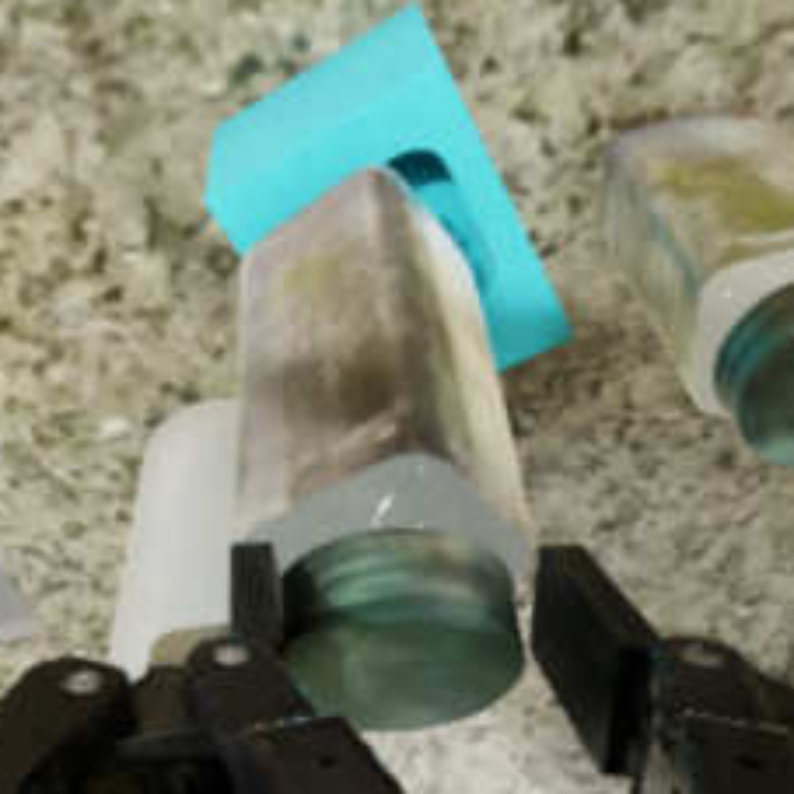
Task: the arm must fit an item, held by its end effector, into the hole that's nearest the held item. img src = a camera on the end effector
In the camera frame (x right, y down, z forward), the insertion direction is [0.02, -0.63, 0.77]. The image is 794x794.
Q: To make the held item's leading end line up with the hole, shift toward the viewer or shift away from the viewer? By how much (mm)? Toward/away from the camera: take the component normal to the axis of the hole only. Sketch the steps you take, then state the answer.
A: Leading end at [356, 264], hole at [388, 257]
Gap along the axis ≈ 16.6 mm
Pushed straight in, it lands at [352, 234]
Its miss has a component of 29.5 px toward the viewer
Scale that way ≈ 3.39 px/mm
Offset = 29.5 / 3.39 = 8.7 mm
=> Away, 8.7 mm
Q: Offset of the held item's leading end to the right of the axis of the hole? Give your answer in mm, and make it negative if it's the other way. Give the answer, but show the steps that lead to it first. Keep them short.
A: Leading end at [356, 264], hole at [388, 257]
Gap along the axis ≈ 16.6 mm
Pushed straight in, it lands at [352, 234]
Its miss has a component of 32.3 px to the left
Scale that way ≈ 3.77 px/mm
Offset = 32.3 / 3.77 = 8.6 mm
=> -8.6
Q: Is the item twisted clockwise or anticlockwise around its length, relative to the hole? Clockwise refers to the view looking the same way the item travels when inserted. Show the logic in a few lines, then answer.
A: Across its leading end, its midline runs from [285, 309] to [433, 213]
Matched to the hole, that would run from [279, 302] to [439, 222]
So it's rolled about 7° anticlockwise
=> Anticlockwise
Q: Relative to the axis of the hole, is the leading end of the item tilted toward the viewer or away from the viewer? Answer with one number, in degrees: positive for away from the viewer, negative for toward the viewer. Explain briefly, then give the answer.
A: Leading end at [356, 264]
50 mm back along its center line: [375, 402]
If it were straight, that would be at [371, 374]
The difference has a component of 29.7 px away from the viewer
At about 3.82 px/mm, that's 29.7 / 3.82 = 7.8 mm
Its tail end leans asin(7.8 / 50) = 9° that way, so its leading end points toward the viewer
=> -9
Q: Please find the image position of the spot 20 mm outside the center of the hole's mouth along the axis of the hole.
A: [395, 293]
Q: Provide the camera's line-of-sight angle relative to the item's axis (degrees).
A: 37 deg
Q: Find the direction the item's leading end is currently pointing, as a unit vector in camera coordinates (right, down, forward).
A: [-0.01, -0.74, 0.67]
